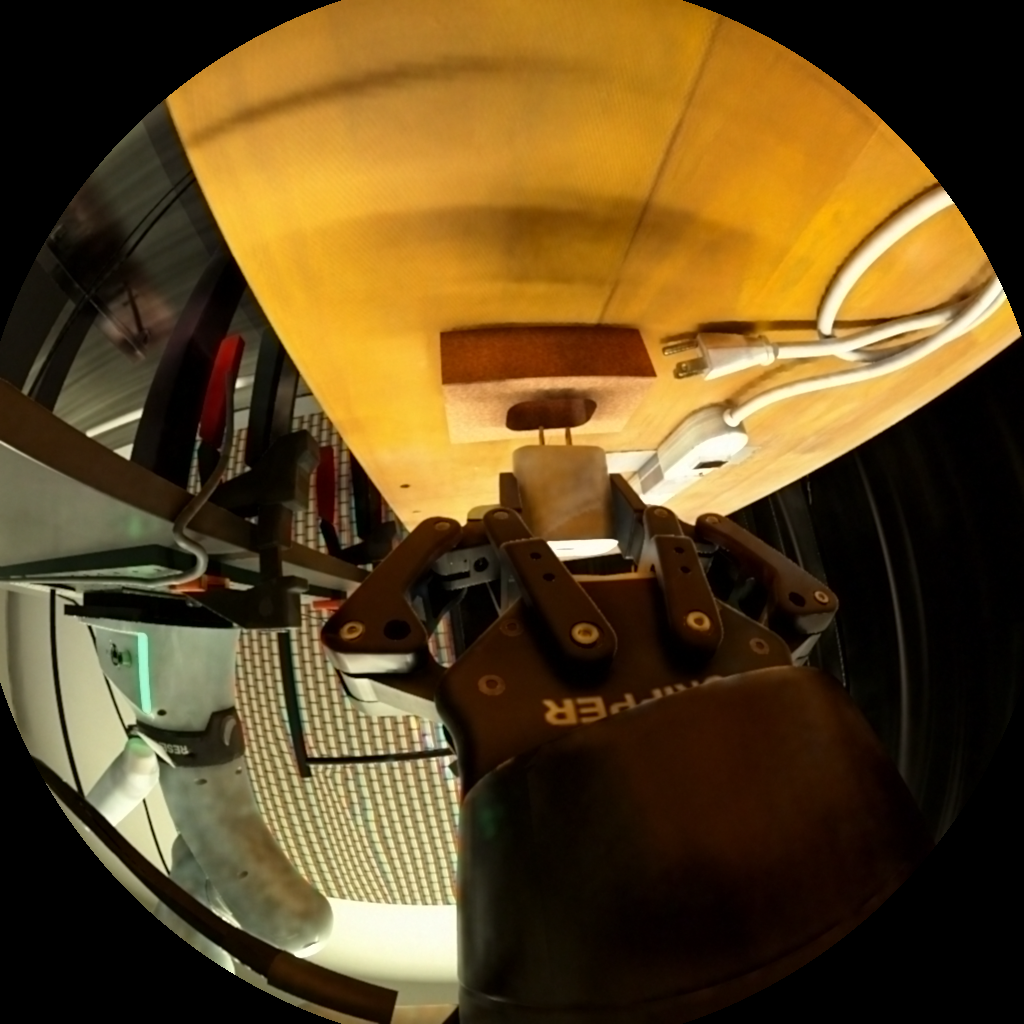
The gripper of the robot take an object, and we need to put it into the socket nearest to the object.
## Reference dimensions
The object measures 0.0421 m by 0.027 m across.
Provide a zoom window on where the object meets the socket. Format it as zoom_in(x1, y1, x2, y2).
zoom_in(400, 370, 650, 620)
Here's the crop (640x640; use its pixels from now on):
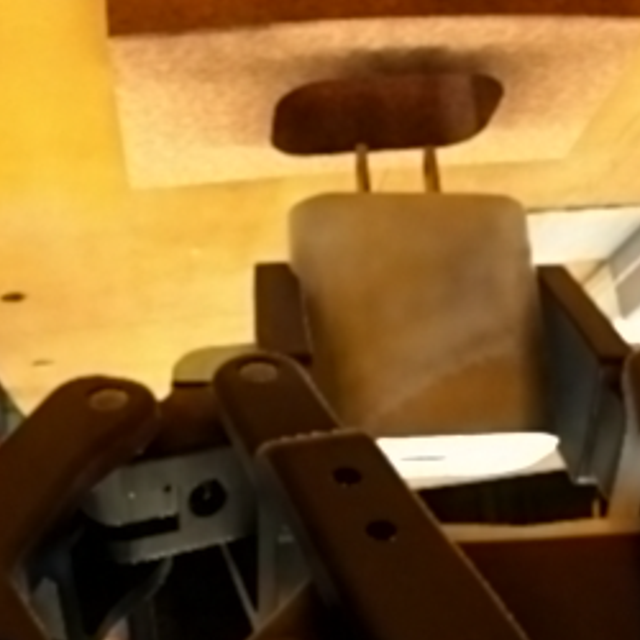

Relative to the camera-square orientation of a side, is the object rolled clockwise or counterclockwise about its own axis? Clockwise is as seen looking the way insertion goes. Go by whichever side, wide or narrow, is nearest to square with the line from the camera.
clockwise

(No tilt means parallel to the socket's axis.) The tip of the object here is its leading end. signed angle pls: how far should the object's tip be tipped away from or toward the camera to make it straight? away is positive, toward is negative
-4°

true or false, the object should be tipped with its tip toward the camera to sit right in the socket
true

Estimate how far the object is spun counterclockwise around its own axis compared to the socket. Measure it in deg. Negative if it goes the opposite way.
0

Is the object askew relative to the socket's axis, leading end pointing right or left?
right

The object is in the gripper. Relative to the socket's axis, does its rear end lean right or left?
left

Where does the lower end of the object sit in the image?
[394, 149]

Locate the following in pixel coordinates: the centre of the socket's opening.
[386, 117]

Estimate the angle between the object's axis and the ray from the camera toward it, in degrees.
59°

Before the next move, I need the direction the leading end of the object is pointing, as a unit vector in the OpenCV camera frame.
[-0.04, -0.95, 0.31]

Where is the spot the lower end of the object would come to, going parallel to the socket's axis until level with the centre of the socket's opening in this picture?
[386, 112]

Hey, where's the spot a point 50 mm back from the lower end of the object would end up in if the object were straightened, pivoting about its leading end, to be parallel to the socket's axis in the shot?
[443, 414]
